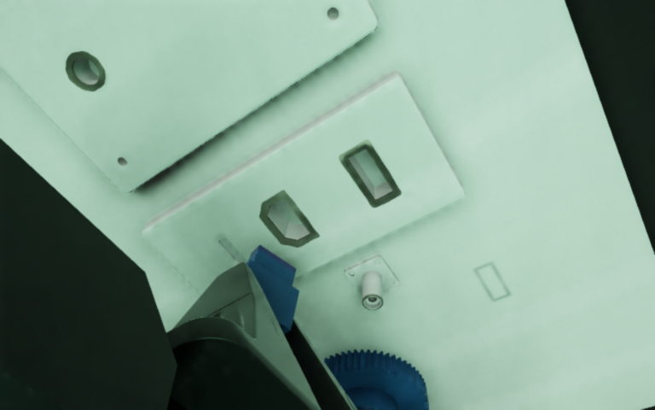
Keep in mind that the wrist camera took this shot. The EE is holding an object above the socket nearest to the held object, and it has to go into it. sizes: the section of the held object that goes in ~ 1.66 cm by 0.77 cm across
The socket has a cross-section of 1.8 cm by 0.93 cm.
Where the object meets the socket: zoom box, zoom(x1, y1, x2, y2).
zoom(170, 120, 340, 290)
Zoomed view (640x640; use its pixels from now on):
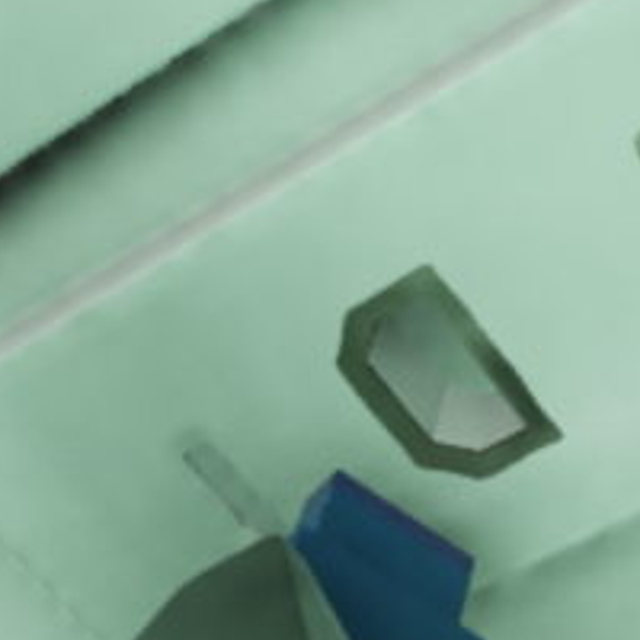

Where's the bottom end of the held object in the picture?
[385, 534]

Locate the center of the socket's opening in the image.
[436, 384]

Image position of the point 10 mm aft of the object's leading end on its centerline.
[362, 610]

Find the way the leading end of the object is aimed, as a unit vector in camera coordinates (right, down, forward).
[0.12, -0.60, 0.79]

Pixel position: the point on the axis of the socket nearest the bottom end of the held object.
[416, 453]

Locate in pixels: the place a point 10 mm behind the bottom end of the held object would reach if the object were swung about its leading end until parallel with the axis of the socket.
[365, 601]

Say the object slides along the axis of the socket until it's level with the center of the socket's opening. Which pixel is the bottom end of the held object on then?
[407, 462]

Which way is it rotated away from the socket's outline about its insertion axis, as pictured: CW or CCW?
CCW

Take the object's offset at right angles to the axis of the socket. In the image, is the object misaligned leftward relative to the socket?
Yes

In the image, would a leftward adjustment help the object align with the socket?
No

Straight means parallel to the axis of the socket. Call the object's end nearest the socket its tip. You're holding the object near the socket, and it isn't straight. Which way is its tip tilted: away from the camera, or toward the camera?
toward

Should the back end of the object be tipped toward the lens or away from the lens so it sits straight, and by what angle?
Toward the lens, 7°

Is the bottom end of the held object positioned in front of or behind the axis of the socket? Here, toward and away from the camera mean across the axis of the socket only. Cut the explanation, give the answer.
behind

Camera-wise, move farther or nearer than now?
Nearer

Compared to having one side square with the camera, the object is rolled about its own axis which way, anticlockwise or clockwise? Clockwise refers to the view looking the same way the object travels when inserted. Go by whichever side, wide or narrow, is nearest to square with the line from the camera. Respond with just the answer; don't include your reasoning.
clockwise
